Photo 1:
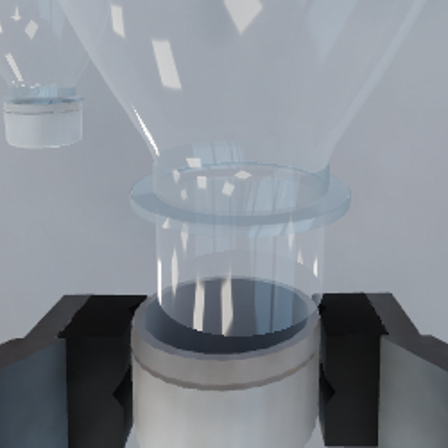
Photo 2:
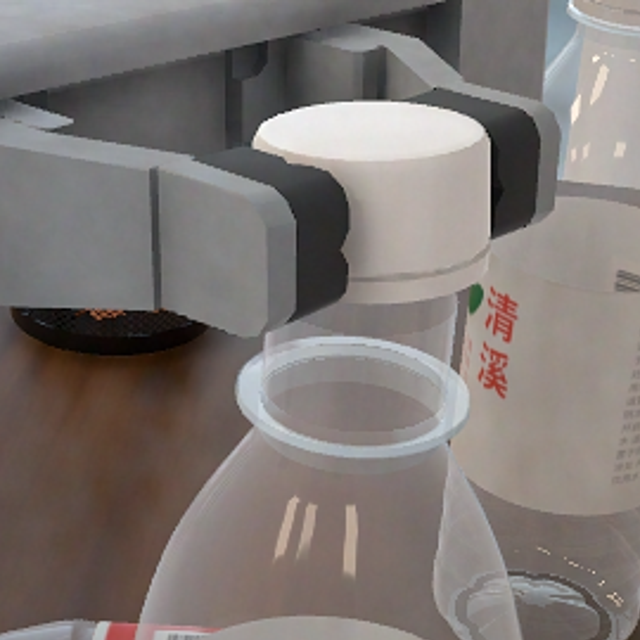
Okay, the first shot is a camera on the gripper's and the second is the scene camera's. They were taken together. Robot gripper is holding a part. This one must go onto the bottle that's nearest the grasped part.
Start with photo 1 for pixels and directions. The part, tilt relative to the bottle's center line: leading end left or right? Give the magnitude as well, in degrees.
0°

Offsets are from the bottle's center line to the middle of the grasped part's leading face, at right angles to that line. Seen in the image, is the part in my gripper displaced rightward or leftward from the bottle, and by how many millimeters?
Leftward, 2.1 mm

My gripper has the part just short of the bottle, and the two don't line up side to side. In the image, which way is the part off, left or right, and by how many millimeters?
Left, 2.1 mm

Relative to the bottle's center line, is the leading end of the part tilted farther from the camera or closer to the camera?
Farther

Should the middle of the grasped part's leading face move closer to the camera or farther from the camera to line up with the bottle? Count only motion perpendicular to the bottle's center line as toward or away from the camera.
Closer
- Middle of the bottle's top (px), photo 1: [242, 198]
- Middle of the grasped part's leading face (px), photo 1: [227, 309]
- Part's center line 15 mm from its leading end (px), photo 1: [227, 397]
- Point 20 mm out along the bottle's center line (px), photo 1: [240, 317]
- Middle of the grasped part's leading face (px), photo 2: [372, 263]
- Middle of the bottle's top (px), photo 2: [354, 385]
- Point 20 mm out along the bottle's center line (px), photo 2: [365, 255]
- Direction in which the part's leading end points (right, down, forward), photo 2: [-0.01, 0.90, 0.43]
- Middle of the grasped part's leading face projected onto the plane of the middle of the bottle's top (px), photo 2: [359, 398]
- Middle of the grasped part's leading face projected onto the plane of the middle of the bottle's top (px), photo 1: [228, 192]
